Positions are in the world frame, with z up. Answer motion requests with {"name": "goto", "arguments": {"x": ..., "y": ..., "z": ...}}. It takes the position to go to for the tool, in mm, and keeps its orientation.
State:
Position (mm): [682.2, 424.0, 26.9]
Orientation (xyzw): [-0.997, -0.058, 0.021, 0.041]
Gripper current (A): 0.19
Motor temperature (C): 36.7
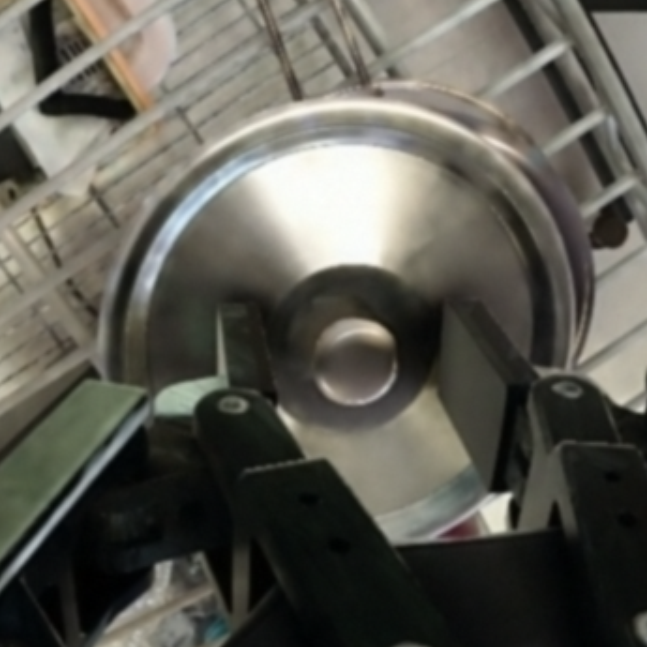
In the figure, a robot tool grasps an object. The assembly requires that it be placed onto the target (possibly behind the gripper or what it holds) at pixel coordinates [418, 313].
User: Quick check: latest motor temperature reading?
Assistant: 36.7 C
